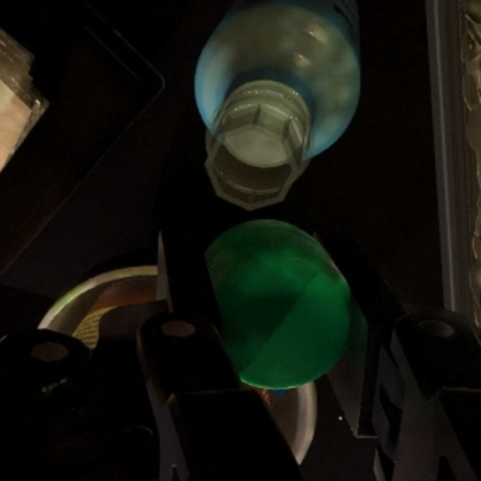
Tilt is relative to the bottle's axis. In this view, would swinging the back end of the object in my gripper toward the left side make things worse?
No

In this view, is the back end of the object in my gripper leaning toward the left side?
No

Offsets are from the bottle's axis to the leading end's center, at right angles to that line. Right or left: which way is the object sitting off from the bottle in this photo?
right

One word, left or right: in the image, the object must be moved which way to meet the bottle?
left

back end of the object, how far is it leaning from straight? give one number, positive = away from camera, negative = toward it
-11°

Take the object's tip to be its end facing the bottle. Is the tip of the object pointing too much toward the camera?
No

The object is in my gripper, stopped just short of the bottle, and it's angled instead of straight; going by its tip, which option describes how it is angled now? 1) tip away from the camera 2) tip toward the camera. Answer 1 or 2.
1

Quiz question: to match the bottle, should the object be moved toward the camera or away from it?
Toward it

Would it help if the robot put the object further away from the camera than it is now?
No

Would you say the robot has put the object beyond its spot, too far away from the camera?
Yes
